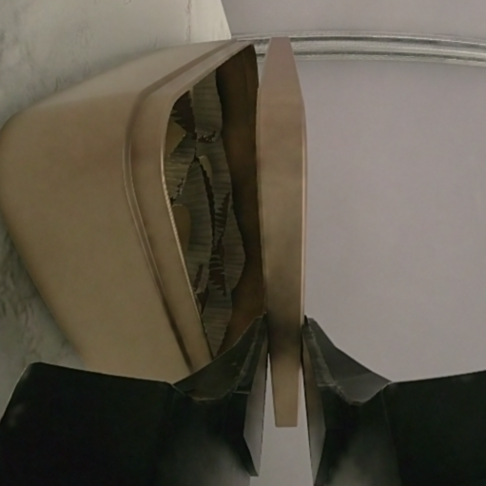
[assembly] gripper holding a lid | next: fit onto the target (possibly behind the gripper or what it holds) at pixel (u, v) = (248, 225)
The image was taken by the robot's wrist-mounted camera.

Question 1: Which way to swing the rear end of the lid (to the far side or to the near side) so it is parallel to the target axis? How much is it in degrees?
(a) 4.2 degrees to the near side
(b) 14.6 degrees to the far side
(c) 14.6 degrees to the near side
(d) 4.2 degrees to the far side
a
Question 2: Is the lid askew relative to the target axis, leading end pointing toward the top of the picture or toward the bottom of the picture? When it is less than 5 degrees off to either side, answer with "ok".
ok
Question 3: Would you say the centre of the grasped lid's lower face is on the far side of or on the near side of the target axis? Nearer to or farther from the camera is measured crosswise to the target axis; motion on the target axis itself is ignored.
Far side
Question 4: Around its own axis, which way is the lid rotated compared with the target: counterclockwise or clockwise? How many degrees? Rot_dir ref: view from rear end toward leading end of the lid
Counterclockwise, 1.1 degrees
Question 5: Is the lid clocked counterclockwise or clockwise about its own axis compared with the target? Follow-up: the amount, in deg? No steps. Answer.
Counterclockwise, 1.1 degrees
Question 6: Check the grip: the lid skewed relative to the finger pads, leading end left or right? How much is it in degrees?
Left, 89.1 degrees
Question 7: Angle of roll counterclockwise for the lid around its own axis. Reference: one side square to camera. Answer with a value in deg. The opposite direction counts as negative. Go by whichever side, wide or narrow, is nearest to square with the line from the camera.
+34.0
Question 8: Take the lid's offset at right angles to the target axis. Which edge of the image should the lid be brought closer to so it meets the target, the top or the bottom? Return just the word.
bottom
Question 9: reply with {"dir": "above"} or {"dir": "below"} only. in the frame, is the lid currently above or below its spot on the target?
{"dir": "above"}
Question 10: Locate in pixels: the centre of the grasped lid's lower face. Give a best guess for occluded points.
[272, 217]
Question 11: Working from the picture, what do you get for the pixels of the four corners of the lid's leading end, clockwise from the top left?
[271, 32], [278, 243], [276, 442], [251, 106]
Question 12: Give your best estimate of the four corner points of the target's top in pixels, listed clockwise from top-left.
[147, 113], [254, 36], [273, 252], [246, 454]
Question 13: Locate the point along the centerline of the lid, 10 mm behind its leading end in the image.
[290, 216]
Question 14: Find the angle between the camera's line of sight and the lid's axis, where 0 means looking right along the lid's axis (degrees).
88.1 degrees
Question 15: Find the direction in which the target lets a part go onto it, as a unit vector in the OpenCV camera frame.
[-1.00, 0.02, 0.10]
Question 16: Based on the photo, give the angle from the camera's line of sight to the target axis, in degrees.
79.9 degrees
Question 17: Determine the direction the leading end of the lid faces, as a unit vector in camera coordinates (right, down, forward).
[-1.00, 0.02, 0.02]
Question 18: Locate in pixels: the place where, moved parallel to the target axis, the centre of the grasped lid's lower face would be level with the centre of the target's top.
[251, 217]
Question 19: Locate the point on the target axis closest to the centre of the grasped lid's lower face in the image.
[270, 225]
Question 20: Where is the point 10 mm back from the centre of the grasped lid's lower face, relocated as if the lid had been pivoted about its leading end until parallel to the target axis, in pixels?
[290, 216]
